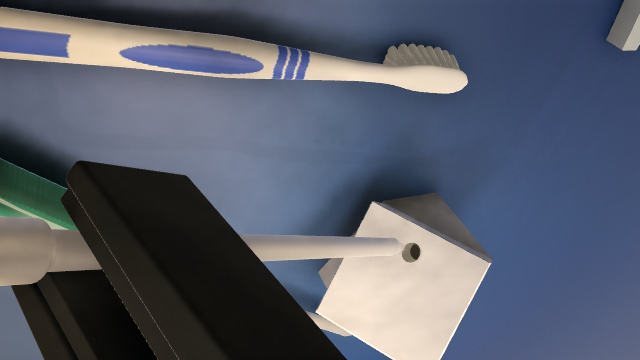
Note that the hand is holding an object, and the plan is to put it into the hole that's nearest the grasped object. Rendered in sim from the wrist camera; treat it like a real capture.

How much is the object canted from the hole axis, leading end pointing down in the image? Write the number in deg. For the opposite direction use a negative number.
1
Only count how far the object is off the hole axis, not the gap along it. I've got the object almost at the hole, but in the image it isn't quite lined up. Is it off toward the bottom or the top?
top
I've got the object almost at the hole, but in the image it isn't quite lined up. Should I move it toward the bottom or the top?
bottom
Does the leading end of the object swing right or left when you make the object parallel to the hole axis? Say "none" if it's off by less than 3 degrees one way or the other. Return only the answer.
left
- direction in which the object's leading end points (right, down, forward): [0.50, 0.10, 0.86]
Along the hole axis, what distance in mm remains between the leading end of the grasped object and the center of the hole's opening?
Hard to tell when looking along the axis: probably 0 to 13 mm. A side view would settle it.
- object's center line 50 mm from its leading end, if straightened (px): [370, 251]
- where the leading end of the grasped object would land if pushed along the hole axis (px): [405, 246]
